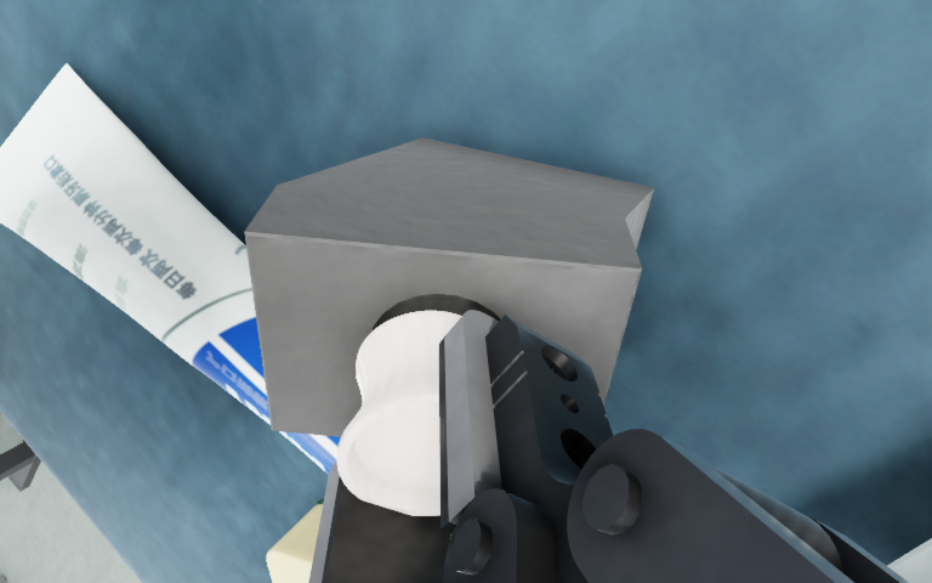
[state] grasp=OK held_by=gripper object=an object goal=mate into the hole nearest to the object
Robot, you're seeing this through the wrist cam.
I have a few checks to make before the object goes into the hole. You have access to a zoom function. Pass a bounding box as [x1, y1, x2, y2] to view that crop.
[260, 190, 600, 530]
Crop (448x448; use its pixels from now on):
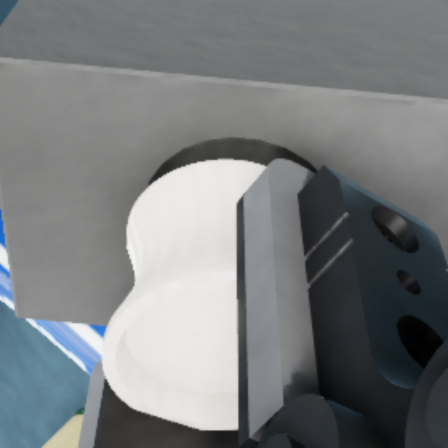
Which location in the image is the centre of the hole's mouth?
[240, 218]
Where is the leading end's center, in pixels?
[221, 231]
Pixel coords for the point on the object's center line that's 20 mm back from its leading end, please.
[229, 344]
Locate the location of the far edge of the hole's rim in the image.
[230, 288]
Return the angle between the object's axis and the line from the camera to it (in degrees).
44.5°
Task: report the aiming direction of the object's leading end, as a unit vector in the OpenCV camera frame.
[-0.10, -0.61, 0.78]
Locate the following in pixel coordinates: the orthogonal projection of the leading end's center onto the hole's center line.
[238, 233]
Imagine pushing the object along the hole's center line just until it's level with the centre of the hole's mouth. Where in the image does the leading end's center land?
[223, 215]
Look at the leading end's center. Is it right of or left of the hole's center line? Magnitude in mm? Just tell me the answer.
left, 2.4 mm
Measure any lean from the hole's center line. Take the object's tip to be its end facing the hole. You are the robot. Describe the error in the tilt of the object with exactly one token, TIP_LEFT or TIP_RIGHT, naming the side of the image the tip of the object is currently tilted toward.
TIP_LEFT
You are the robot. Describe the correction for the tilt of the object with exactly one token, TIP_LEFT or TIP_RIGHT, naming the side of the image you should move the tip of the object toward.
TIP_RIGHT
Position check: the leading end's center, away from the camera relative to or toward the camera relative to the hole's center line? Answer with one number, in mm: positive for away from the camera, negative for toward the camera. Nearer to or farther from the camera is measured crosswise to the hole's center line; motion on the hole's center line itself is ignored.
0.0
